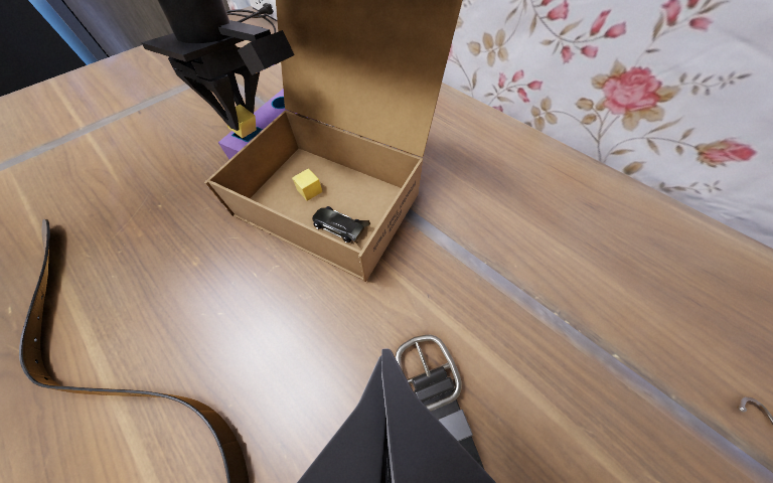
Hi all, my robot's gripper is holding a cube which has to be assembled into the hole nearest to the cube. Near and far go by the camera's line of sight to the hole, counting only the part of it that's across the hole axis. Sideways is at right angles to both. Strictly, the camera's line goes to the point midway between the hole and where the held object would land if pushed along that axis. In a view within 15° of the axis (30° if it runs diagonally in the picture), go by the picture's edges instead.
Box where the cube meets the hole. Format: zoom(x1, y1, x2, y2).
zoom(180, 50, 290, 160)
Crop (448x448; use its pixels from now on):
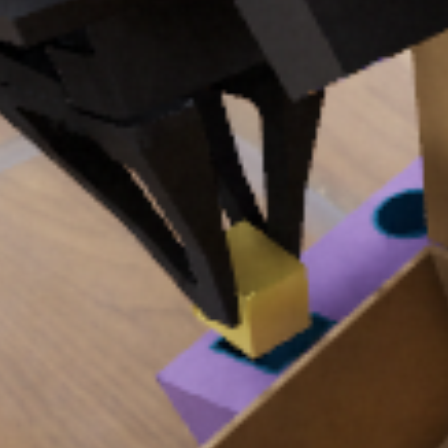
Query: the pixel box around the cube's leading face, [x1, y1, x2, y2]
[191, 282, 312, 360]
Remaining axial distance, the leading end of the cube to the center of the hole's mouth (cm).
0.83 cm
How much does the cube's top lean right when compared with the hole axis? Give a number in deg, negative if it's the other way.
16
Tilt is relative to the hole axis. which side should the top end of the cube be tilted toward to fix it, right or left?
left
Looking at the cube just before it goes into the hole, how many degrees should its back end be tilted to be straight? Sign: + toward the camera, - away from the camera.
-12°
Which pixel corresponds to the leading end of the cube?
(253, 320)
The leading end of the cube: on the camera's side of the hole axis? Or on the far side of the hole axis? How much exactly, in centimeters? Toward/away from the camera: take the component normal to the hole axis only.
Can't tell exactly from this view: probably between 0.80 cm to the camera's side and 0.10 cm to the far side. I'd look again from closer, or from another side.
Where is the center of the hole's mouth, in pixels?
(272, 334)
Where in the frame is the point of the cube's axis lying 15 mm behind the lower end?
(248, 284)
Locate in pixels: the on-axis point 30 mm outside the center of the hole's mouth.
(231, 256)
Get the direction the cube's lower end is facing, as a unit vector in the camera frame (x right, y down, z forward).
[-0.34, 0.45, 0.83]
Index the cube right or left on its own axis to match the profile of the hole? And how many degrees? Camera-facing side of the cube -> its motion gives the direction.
3 degrees right
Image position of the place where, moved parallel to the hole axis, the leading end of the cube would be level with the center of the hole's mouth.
(264, 341)
